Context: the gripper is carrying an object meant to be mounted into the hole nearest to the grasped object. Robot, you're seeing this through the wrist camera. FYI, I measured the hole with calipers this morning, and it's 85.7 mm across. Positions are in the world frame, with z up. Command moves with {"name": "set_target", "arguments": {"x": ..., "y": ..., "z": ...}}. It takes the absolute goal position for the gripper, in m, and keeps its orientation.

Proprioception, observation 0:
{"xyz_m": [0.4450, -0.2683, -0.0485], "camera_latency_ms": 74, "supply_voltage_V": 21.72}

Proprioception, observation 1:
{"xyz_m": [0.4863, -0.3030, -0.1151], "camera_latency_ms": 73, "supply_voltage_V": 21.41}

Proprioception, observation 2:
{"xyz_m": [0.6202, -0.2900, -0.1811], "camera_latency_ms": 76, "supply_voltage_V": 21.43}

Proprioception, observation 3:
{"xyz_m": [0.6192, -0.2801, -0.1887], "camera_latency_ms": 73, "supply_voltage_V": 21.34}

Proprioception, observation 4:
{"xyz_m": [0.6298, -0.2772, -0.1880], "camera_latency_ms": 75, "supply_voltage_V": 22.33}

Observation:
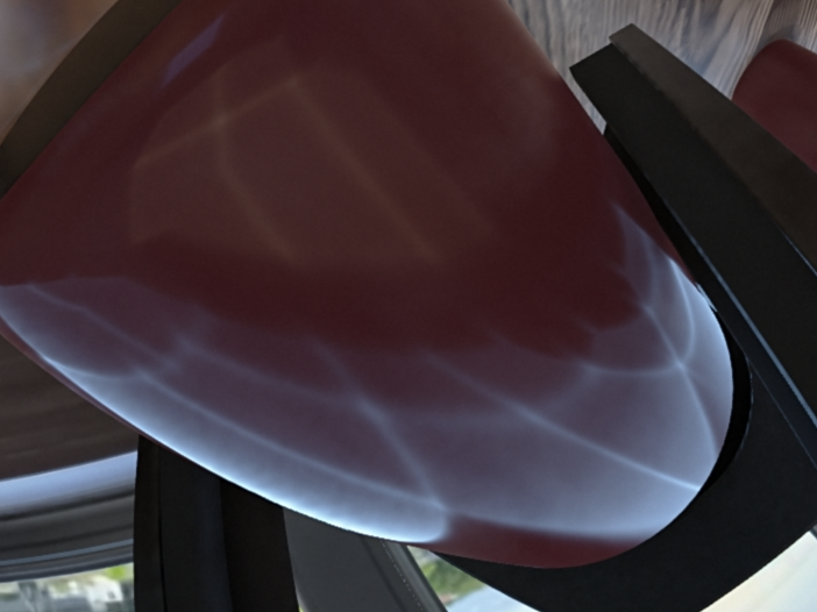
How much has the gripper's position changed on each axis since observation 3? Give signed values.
[0.0106, 0.0029, 0.0007]

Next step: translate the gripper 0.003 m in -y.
{"name": "set_target", "arguments": {"x": 0.6298, "y": -0.2802, "z": -0.1880}}
